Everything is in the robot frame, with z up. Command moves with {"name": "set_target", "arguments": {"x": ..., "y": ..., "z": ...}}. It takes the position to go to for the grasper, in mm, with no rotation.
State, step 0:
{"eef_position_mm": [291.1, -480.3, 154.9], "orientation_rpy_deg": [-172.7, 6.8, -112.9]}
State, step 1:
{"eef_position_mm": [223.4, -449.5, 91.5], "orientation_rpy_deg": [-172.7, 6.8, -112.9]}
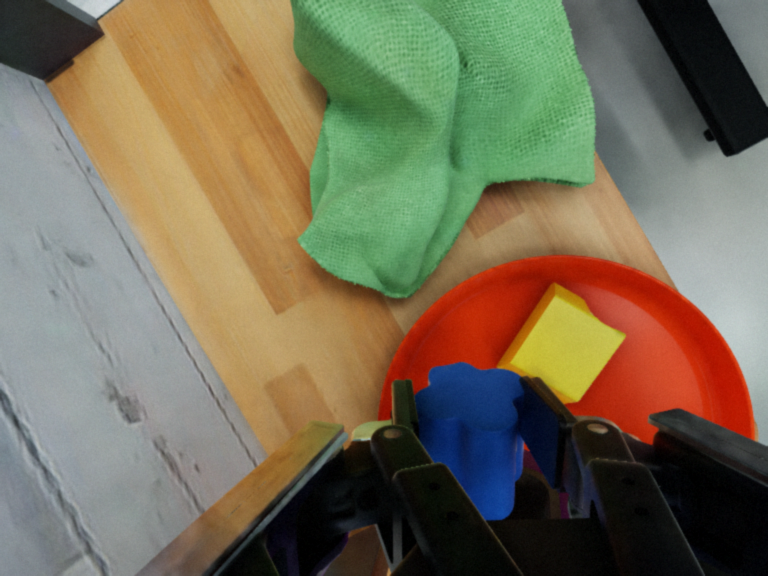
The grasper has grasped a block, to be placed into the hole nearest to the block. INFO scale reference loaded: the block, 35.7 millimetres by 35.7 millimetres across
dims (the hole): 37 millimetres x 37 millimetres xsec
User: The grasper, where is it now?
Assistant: [223.4, -449.5, 91.5]
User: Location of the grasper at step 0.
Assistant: [291.1, -480.3, 154.9]
